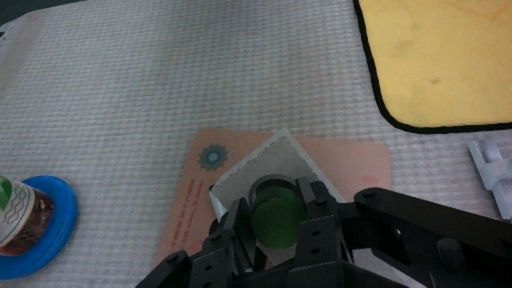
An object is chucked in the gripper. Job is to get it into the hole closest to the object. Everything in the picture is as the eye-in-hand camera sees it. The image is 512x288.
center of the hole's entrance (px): [277, 202]
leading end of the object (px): [277, 210]
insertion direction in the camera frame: [0.13, -0.23, 0.96]
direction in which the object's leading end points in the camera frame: [0.05, -0.18, 0.98]
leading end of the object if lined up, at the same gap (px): [276, 207]
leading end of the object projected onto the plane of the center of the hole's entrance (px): [277, 204]
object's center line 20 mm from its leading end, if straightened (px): [274, 227]
